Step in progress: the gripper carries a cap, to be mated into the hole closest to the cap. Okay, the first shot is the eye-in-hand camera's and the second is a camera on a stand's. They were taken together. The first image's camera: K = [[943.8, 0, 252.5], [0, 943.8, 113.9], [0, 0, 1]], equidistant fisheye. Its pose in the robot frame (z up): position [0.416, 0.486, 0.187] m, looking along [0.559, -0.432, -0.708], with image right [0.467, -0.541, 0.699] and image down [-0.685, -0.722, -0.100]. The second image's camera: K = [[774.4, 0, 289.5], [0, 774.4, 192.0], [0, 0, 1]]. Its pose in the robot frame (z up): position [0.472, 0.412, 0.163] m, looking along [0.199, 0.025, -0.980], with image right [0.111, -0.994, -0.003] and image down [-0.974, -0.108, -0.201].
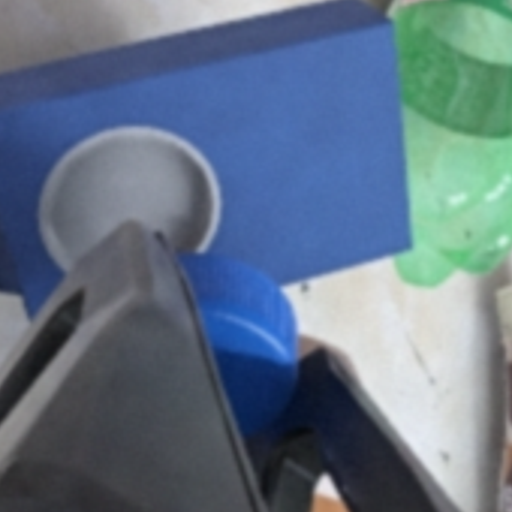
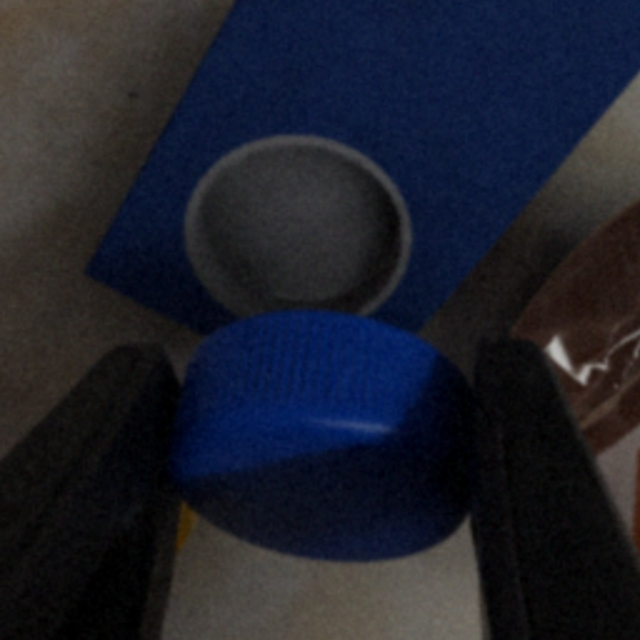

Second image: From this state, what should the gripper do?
Swing the cap's tail end 3° right and 17° closer to the camera, pivoting on its leading end. Shift the cap 5 mm left and 2 mm farther from the camera. Then slide it straight in.
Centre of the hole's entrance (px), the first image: (130, 213)
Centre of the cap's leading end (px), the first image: (197, 331)
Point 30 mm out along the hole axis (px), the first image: (160, 299)
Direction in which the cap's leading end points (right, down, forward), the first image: [0.01, -0.47, 0.88]
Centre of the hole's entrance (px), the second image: (296, 240)
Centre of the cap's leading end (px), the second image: (326, 399)
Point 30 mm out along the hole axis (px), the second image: (280, 375)
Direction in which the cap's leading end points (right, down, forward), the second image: [0.14, -0.68, 0.72]
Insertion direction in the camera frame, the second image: [0.07, -0.44, 0.89]
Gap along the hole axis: 35 mm
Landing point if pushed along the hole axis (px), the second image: (333, 232)
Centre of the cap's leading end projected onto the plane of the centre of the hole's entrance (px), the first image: (156, 225)

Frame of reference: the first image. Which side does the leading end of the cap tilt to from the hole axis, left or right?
Right

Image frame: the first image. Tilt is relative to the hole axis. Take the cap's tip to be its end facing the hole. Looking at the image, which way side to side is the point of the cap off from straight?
Right

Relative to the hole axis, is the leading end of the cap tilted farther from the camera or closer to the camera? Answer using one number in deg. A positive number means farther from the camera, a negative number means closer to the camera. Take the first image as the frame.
-3

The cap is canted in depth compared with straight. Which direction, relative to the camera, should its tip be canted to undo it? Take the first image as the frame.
Away from the camera
